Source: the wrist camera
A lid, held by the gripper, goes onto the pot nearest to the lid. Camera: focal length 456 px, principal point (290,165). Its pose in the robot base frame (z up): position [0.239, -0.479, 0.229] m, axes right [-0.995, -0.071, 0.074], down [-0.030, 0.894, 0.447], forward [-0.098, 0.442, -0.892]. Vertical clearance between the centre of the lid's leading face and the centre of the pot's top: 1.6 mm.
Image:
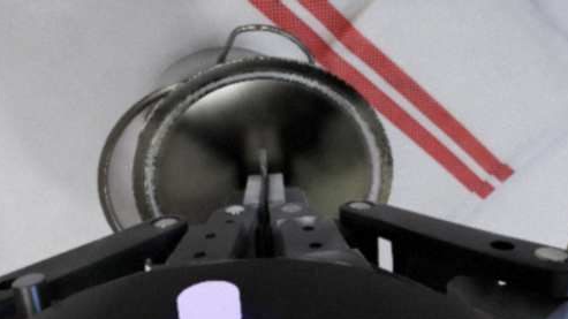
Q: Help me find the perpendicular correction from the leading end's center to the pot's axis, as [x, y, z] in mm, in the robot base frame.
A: [16.4, 6.8, 0.0]
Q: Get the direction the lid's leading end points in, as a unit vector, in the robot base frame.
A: [0.01, 0.02, -1.00]
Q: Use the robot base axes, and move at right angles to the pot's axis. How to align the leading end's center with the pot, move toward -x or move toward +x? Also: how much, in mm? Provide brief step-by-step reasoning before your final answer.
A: Move to the right ≈ -16.4 mm, along [-1.00, 0.00, 0.00]
Move away from the viewer ≈ 6.9 mm, along [0.00, 1.00, 0.00]
x: -16.4 × -1.0 + 6.9 × 0.0 = 16.4 mm
Answer: +x, 16.4 mm
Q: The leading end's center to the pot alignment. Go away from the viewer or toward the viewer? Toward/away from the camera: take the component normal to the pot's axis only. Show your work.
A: Leading end at (265,183), pot at (223,195)
Gap along the axis ≈ 1.6 mm
Pushed straight on, it lands at (265,181)
Its miss has a component of 15.2 px toward the viewer
Scale that way ≈ 2.2 px/mm
Offset = 15.2 / 2.2 = 6.9 mm
Answer: Away
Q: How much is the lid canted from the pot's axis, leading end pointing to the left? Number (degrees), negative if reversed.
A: 1
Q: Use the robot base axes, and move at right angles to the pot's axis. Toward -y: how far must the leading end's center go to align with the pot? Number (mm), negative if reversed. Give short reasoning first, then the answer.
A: Move to the right ≈ -16.4 mm, along [-1.00, 0.00, 0.00]
Move away from the viewer ≈ 6.9 mm, along [0.00, 1.00, 0.00]
y: -16.4 × 0.0 + 6.9 × 1.0 = 6.9 mm
Answer: -6.9
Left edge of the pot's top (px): (96,192)
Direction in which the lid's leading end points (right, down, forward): [-0.09, -0.43, 0.90]
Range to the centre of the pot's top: 18.4 cm
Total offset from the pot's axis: 17.7 mm
